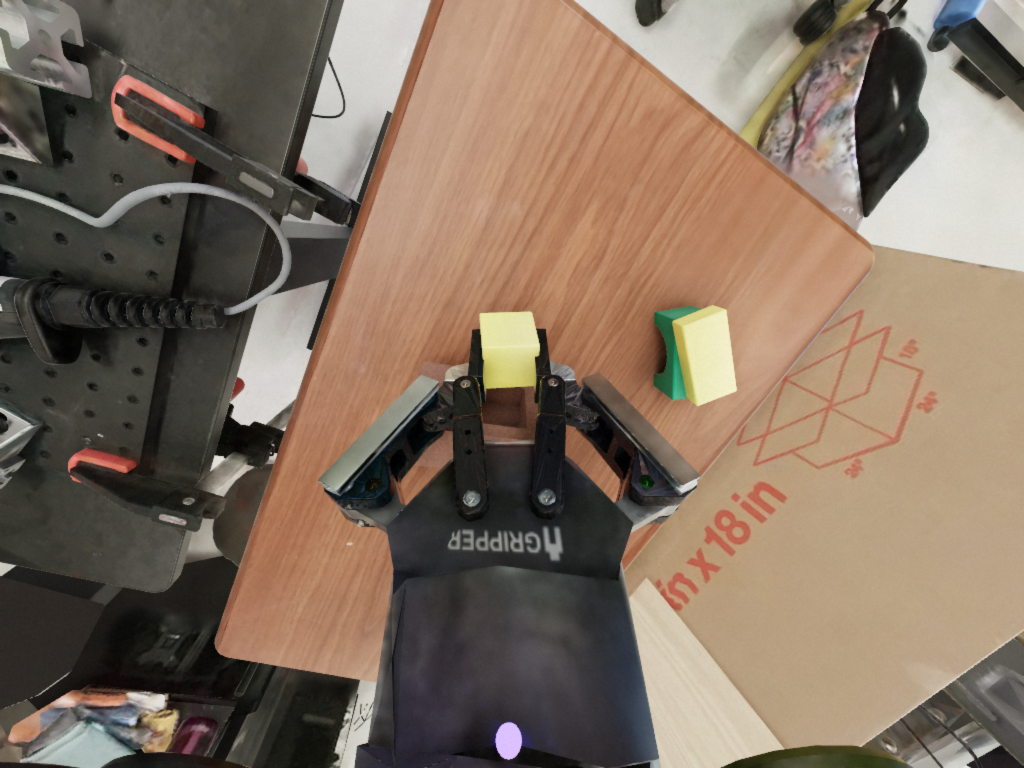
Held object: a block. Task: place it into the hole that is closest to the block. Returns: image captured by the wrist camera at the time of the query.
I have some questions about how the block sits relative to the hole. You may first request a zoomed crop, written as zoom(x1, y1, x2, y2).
zoom(410, 290, 600, 480)
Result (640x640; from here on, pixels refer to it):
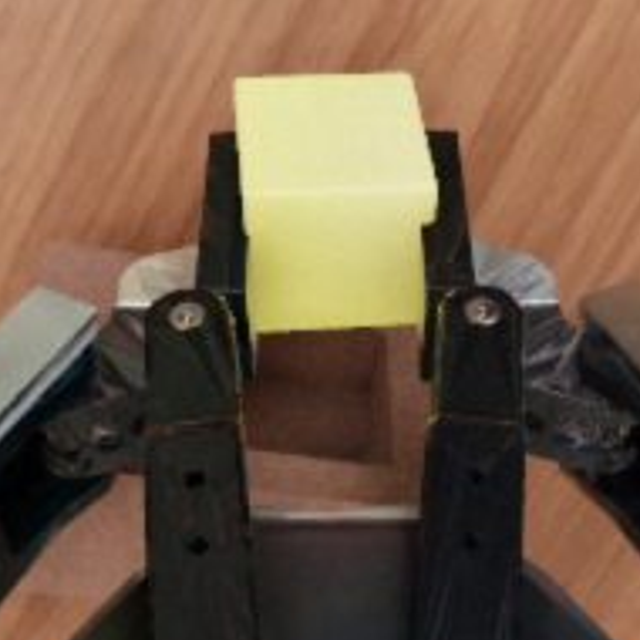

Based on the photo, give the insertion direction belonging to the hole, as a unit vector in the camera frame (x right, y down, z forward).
[-0.23, 0.70, 0.68]

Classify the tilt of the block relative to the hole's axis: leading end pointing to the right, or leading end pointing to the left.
right

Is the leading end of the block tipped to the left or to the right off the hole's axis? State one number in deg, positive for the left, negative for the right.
-11

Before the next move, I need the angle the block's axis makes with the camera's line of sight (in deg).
46 degrees

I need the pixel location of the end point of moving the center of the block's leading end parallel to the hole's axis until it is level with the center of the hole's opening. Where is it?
(304, 356)

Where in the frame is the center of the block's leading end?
(330, 267)

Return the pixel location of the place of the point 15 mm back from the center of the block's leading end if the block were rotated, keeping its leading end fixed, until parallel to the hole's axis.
(351, 199)

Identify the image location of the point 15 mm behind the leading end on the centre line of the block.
(332, 199)

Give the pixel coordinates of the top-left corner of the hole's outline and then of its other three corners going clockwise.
(221, 308), (386, 333), (394, 468), (210, 444)

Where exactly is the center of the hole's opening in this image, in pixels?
(304, 385)

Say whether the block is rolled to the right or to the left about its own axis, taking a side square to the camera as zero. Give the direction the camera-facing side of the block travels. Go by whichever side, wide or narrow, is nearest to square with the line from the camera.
right

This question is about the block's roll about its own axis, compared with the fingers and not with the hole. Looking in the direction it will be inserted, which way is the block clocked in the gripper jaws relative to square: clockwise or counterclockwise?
Counterclockwise

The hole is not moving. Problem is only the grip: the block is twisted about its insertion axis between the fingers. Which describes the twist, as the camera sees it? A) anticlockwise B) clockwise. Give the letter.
A

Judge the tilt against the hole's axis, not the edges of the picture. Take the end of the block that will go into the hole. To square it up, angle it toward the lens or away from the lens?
Toward the lens

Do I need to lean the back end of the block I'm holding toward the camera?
No.

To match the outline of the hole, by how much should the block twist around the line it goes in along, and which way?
Clockwise, 5°.

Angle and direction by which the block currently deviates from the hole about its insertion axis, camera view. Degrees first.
5° counterclockwise

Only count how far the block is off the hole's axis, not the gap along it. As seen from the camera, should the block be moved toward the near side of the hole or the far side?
near

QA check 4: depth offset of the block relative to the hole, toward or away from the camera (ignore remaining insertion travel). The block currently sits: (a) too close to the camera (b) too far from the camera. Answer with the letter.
b
